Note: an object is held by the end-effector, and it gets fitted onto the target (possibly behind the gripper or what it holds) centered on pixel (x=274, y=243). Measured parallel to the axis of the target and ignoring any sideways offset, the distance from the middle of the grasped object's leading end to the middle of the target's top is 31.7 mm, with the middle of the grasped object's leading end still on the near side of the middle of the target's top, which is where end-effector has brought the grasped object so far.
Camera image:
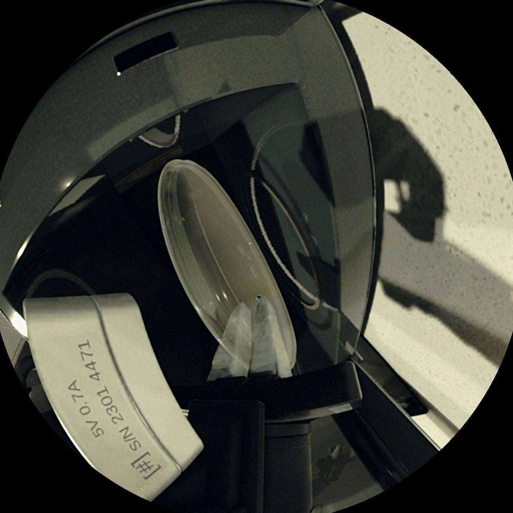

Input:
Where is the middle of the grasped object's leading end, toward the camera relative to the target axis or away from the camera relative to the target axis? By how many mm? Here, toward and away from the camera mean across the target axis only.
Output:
Unclear from this view: probably between 20.0 mm toward and 4.0 mm away. I'd look again from closer, or from another side.
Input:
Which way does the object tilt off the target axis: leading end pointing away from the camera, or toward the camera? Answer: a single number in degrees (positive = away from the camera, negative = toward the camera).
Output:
-13
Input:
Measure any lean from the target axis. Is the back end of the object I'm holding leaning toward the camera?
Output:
No.
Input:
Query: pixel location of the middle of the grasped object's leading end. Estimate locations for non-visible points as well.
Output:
[252, 257]
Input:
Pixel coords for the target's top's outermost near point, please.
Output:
[298, 230]
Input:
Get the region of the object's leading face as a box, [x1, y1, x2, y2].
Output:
[188, 163, 297, 361]
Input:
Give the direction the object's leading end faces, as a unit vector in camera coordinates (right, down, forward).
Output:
[0.88, -0.45, -0.13]
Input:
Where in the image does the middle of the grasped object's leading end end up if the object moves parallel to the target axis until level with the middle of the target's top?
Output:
[275, 245]
